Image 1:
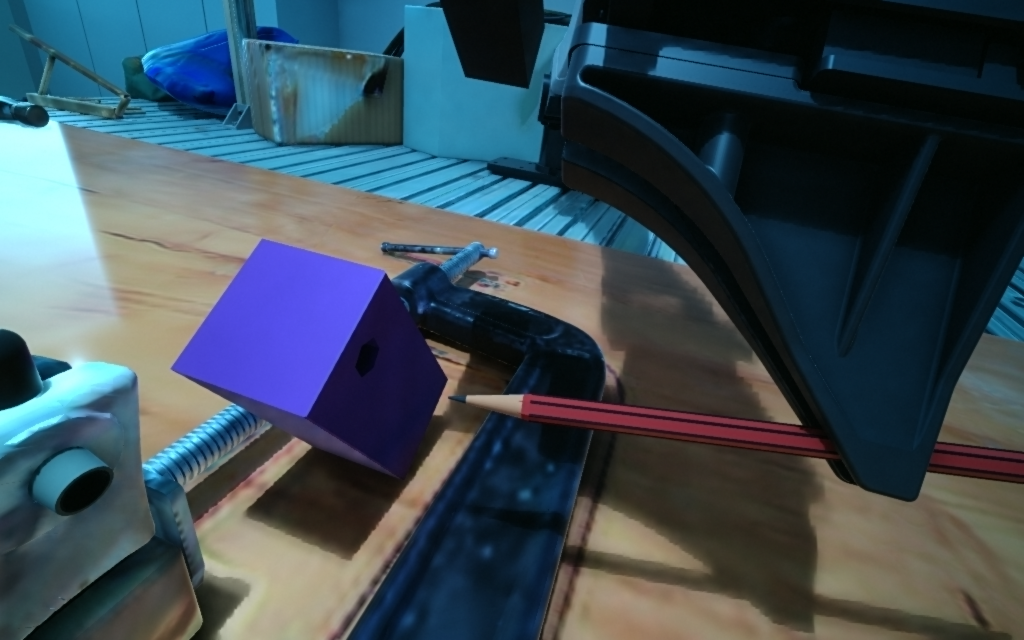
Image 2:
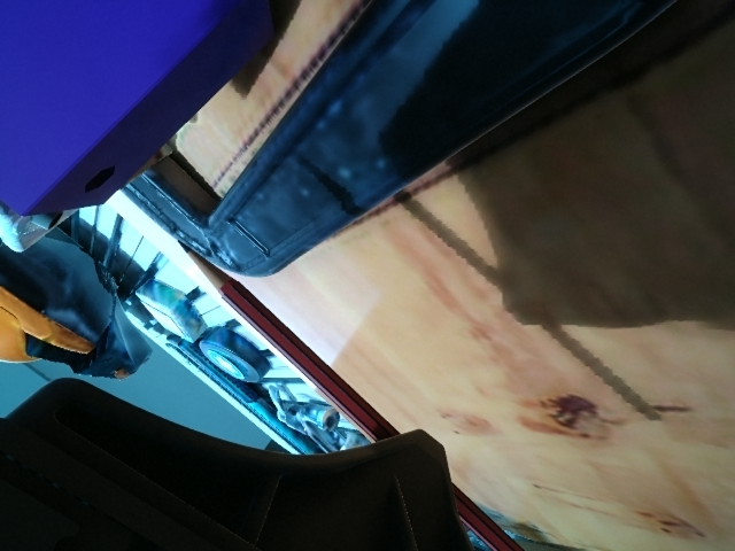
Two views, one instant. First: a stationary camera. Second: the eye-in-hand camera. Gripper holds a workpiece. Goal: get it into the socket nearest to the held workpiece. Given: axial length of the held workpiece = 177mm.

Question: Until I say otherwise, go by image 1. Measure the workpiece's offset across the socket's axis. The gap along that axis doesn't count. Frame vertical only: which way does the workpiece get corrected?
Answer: Toward the top
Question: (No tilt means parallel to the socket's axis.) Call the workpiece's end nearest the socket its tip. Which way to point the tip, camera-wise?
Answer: Away from the camera.
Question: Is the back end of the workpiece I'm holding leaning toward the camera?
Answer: No.
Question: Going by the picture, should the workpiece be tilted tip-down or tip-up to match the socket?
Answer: tip-up
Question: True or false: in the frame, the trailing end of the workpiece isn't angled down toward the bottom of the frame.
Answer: True
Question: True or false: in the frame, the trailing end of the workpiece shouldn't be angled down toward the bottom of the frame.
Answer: False
